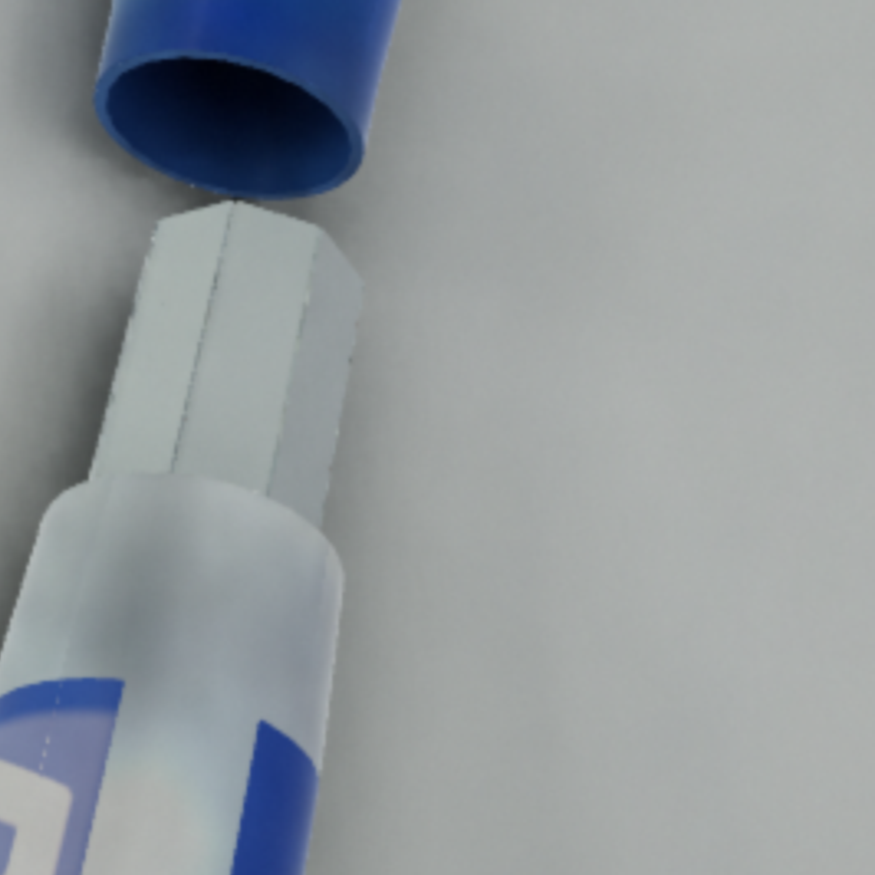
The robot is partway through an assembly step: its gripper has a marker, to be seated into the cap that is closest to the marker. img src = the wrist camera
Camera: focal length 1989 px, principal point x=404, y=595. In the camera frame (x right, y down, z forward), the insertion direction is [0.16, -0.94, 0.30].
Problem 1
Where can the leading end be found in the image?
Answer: x=252, y=277
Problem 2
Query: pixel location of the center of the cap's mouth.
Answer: x=228, y=129
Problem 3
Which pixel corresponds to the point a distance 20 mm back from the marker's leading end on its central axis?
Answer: x=188, y=575
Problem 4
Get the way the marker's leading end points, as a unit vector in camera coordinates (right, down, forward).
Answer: [0.13, -0.85, 0.50]
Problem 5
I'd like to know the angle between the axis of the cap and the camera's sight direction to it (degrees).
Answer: 60
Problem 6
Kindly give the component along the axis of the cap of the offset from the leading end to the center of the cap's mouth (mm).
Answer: 8.1
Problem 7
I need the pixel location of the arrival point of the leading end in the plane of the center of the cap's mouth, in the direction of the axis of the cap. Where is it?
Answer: x=278, y=154
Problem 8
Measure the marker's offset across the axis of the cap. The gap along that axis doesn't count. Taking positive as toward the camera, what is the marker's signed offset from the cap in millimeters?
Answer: -1.5 mm
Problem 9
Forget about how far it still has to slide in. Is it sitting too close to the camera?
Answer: No
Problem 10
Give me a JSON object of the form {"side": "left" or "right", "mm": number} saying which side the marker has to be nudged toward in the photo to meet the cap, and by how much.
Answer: {"side": "left", "mm": 3.1}
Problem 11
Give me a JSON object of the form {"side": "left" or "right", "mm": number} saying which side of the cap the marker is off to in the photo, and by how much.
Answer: {"side": "right", "mm": 3.1}
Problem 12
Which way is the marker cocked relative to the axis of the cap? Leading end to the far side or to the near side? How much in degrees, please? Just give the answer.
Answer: 13° to the far side
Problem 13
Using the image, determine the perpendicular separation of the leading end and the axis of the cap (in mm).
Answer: 3.4
